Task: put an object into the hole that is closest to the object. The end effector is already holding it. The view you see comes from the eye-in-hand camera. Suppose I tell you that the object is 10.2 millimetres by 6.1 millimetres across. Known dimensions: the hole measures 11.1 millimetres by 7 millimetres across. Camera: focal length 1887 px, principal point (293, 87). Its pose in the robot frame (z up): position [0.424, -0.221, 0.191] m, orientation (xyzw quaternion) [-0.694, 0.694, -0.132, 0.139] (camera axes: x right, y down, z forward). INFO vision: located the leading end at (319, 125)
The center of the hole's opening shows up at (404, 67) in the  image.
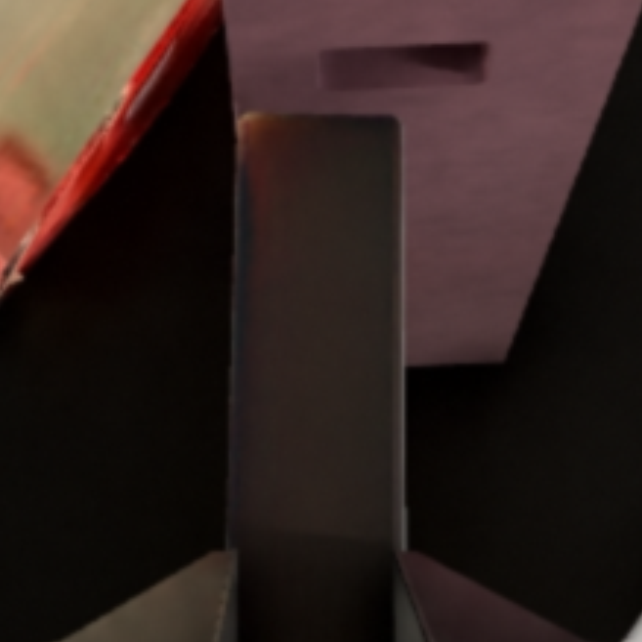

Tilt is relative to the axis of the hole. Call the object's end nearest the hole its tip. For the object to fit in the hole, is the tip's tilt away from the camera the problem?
No
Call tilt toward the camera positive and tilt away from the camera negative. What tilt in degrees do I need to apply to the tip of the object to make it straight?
-2°
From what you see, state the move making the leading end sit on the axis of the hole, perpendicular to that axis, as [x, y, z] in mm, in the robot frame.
[0.3, -5.6, -0.2]
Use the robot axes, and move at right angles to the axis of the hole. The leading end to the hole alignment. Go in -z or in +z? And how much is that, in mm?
0 mm
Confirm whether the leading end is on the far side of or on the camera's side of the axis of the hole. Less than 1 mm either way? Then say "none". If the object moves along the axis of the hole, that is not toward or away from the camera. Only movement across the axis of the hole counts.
none
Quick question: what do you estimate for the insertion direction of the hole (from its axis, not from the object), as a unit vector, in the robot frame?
[1.00, 0.05, 0.00]
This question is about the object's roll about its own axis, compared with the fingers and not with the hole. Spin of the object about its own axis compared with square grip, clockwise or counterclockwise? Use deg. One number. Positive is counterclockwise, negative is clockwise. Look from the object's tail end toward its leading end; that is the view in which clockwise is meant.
0
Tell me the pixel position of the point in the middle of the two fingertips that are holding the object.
(313, 586)
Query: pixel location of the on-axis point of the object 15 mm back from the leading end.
(317, 362)
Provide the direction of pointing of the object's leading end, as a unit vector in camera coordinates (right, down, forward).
[0.02, -0.94, 0.33]
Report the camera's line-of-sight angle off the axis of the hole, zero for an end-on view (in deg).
67
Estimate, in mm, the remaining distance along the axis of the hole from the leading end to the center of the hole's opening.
4 mm
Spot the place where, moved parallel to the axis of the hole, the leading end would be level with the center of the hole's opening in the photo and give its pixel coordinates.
(316, 70)
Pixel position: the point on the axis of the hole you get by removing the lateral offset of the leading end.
(408, 122)
